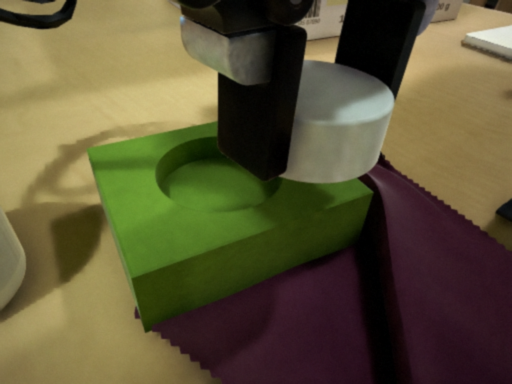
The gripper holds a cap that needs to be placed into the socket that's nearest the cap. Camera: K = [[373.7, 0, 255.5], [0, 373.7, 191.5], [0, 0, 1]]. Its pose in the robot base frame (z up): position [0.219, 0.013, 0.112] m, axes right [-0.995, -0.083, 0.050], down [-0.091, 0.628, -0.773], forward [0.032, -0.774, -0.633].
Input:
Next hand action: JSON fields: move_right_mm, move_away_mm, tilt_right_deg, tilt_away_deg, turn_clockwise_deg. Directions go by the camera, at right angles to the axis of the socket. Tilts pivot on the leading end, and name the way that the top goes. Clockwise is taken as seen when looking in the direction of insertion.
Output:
{"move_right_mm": -29.2, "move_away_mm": 12.3, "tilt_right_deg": 0, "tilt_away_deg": -1, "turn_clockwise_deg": 0}

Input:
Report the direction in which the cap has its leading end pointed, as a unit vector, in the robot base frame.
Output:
[0.01, 0.01, -1.00]

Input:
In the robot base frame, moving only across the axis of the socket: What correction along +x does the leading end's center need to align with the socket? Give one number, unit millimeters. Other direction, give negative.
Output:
30

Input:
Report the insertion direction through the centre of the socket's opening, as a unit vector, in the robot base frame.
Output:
[0.00, 0.00, -1.00]
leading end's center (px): (307, 141)
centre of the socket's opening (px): (220, 169)
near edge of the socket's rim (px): (211, 211)
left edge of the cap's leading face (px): (237, 136)
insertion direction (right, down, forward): [-0.05, 0.77, 0.63]
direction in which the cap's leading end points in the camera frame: [-0.06, 0.78, 0.62]
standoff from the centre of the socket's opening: 22 mm
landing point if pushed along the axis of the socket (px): (298, 195)
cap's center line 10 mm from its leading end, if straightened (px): (311, 112)
